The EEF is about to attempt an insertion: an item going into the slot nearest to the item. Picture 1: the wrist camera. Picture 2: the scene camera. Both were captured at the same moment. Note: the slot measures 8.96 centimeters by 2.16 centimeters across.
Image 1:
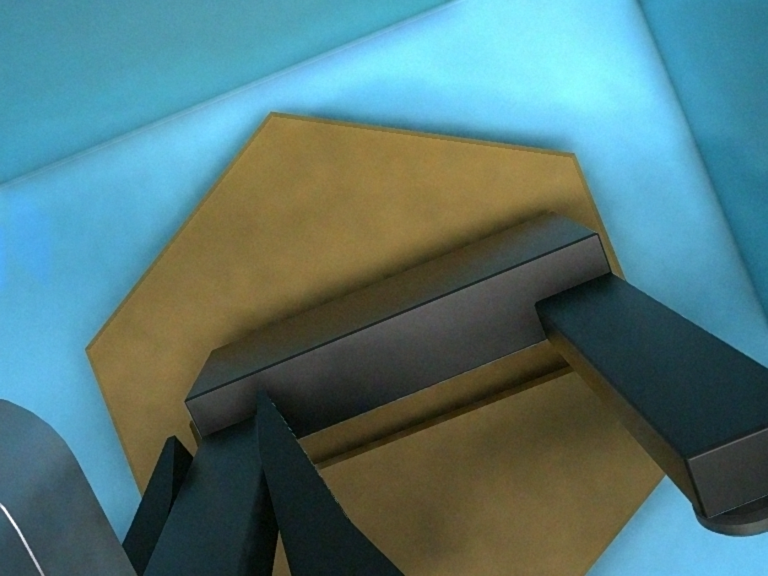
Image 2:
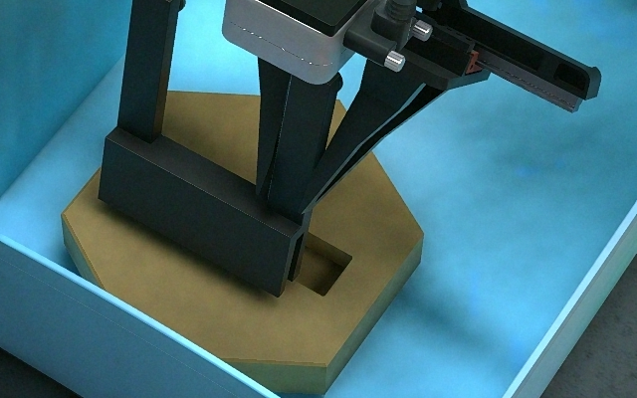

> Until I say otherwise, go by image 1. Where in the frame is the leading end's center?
x=394, y=312
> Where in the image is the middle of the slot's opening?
x=382, y=395
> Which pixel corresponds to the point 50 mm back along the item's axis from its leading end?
x=411, y=381
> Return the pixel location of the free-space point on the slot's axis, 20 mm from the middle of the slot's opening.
x=377, y=406
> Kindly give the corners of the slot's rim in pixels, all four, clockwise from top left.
x=187, y=421, x=546, y=280, x=581, y=368, x=221, y=508
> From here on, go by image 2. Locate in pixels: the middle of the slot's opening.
x=242, y=222
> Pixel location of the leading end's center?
x=197, y=236
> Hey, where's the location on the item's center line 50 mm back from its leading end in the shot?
x=212, y=145
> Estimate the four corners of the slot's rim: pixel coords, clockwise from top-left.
x=163, y=151, x=353, y=257, x=324, y=297, x=132, y=188
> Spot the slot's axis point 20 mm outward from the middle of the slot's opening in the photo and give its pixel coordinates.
x=242, y=195
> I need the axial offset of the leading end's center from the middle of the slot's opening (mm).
3.7 mm
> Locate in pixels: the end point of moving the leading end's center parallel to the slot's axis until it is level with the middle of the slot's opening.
x=197, y=241
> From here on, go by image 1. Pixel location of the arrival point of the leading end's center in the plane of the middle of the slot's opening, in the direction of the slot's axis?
x=394, y=312
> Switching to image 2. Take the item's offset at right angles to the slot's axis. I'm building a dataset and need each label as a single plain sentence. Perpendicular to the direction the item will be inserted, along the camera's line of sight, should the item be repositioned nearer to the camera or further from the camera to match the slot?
It should be repositioned further from the camera.
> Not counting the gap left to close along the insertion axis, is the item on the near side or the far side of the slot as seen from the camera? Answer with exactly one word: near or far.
near
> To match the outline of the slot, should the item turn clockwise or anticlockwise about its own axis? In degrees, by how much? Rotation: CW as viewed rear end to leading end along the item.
Clockwise, 1°
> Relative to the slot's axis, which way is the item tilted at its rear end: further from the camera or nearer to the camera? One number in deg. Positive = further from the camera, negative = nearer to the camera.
12
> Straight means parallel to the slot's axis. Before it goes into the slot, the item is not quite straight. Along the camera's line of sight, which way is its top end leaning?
Away from the camera
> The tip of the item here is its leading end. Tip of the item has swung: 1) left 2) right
1
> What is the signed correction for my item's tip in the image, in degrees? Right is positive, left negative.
7°
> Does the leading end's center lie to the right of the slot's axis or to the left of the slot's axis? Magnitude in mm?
Left, 17.6 mm
